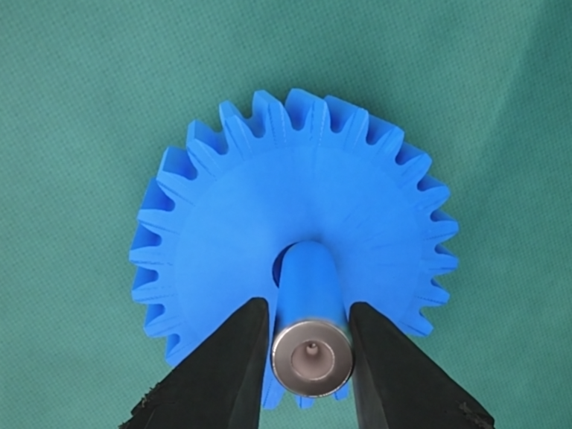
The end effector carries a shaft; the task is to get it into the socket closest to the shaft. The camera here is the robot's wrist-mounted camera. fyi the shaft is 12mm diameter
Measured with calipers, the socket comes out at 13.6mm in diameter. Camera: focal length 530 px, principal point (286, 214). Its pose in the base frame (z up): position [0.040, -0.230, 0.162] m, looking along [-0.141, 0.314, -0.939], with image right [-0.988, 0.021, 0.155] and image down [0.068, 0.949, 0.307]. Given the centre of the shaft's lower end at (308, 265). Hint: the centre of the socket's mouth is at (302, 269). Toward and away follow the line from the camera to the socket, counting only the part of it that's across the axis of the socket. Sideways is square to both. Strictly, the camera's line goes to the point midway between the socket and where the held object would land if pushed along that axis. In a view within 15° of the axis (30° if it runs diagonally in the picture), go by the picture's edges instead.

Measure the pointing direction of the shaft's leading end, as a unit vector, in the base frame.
[-0.18, 0.15, -0.97]
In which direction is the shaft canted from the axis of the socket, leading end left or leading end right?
Right
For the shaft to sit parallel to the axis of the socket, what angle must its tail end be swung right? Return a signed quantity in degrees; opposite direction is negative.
+6
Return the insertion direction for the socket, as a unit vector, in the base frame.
[0.00, 0.00, -1.00]
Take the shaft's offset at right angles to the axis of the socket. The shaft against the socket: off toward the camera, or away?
toward the camera
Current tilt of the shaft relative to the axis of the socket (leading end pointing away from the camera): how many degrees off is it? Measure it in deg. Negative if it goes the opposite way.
+12
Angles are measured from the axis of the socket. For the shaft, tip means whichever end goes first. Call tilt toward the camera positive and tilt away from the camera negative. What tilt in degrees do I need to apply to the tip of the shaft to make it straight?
+12°
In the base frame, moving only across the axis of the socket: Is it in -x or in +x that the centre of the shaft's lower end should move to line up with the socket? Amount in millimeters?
+x, 0.6 mm
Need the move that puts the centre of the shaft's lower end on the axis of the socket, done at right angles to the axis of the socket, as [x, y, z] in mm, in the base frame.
[0.6, 3.2, 0.0]
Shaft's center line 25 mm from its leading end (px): (309, 300)
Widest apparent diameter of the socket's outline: 56 px
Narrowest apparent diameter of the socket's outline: 50 px
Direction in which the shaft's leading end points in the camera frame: [0.03, -0.17, 0.99]
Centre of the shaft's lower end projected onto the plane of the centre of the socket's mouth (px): (304, 257)
